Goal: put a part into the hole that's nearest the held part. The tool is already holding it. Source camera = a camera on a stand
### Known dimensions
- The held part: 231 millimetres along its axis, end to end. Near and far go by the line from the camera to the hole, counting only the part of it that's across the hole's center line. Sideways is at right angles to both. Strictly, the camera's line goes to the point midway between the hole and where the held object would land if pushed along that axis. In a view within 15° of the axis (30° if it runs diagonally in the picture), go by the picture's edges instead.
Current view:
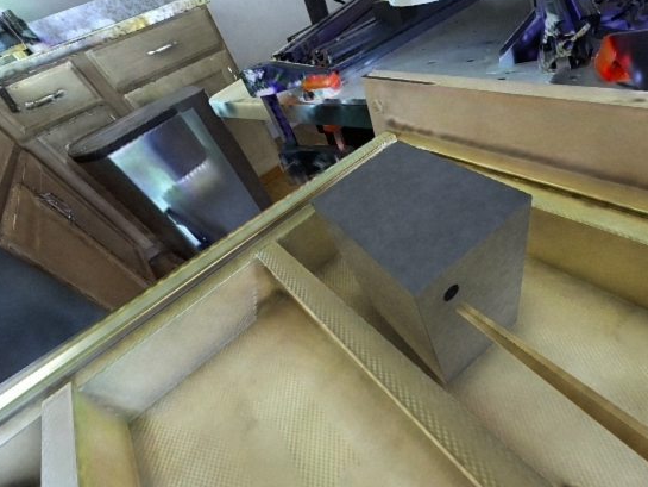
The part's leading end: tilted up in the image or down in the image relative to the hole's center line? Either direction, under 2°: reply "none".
Down
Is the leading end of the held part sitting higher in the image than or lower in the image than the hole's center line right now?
Lower
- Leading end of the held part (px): (459, 306)
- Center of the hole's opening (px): (451, 292)
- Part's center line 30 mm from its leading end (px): (586, 399)
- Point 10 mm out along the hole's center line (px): (481, 317)
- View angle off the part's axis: 69°
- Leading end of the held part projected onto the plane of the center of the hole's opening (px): (446, 295)
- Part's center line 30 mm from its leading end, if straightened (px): (581, 405)
